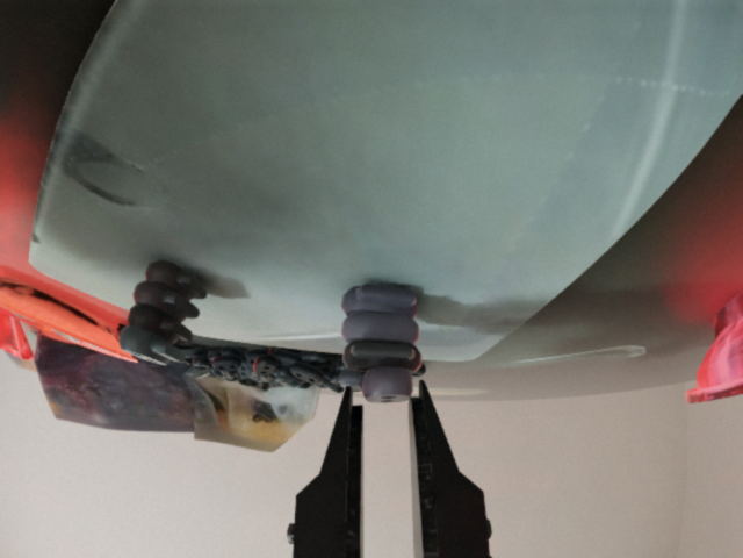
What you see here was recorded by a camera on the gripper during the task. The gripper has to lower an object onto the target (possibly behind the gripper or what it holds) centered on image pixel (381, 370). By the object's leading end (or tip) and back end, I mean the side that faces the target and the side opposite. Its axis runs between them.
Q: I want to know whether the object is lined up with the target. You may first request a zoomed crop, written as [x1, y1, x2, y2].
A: [300, 290, 450, 440]
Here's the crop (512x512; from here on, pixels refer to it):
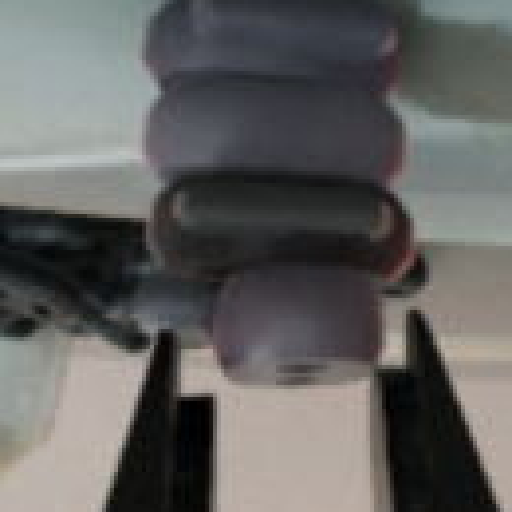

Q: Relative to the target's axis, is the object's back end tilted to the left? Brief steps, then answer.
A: Leading end at [297, 288]
10 mm back along its center line: [299, 409]
If it were straight, that would be at [288, 409]
The difference has a component of 11.2 px to the right
At about 12.45 px/mm, that's 11.2 / 12.45 = 0.9 mm
Its back end leans asin(0.9 / 10) = 5° that way, so its leading end points to the left
So: No
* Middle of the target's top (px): [278, 277]
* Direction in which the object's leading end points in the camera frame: [-0.01, -0.89, 0.46]
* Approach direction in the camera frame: [0.08, -0.90, 0.42]

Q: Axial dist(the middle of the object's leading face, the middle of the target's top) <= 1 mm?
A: Yes
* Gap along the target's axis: 0.9 mm
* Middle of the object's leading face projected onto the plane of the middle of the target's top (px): [297, 278]
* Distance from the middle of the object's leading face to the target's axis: 1.6 mm
